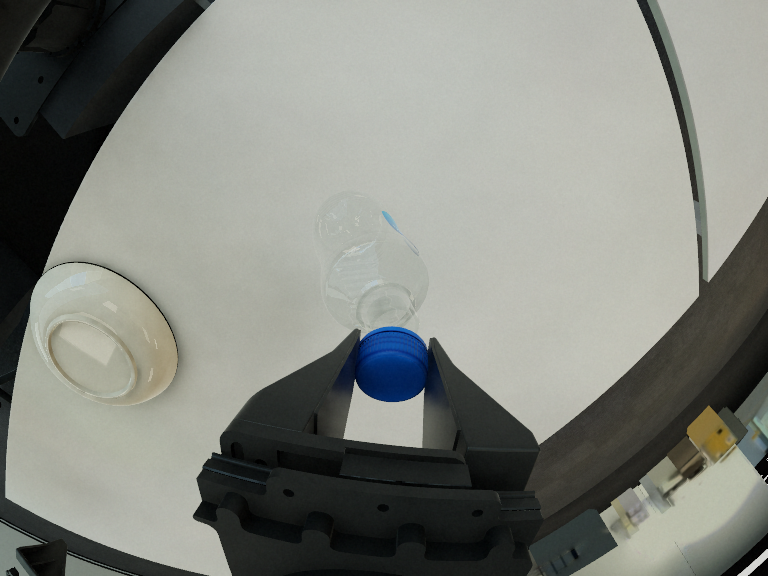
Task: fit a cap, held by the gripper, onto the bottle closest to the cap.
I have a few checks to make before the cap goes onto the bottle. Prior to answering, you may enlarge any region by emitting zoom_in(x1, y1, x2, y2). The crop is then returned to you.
zoom_in(300, 260, 450, 410)
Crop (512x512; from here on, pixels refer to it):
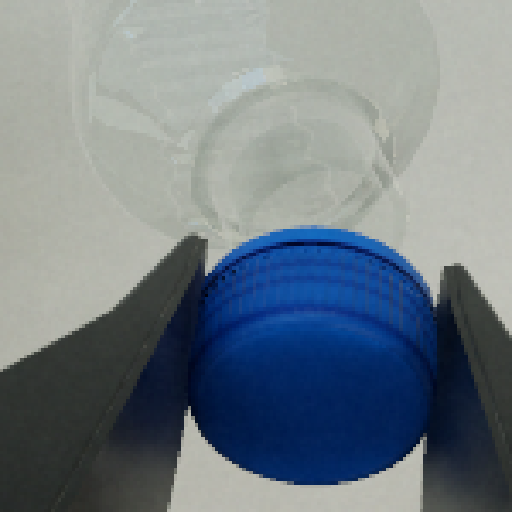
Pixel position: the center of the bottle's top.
[321, 234]
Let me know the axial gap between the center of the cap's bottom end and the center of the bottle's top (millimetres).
18.0
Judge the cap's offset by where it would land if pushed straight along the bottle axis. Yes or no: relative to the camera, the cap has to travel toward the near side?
No
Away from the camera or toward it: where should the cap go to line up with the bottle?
Away from it
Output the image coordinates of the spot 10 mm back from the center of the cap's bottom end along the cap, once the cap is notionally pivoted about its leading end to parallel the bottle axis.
[336, 372]
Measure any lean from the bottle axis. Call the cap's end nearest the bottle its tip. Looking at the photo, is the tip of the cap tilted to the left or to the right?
To the right.
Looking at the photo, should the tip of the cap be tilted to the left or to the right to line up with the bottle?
To the left.
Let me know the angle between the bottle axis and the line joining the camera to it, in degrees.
41
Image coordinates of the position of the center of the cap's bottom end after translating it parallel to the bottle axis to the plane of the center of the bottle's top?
[283, 238]
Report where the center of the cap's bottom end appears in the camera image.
[315, 320]
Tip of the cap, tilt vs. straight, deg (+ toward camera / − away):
-6°
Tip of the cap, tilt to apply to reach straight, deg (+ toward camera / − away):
6°
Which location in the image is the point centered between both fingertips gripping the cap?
[328, 294]
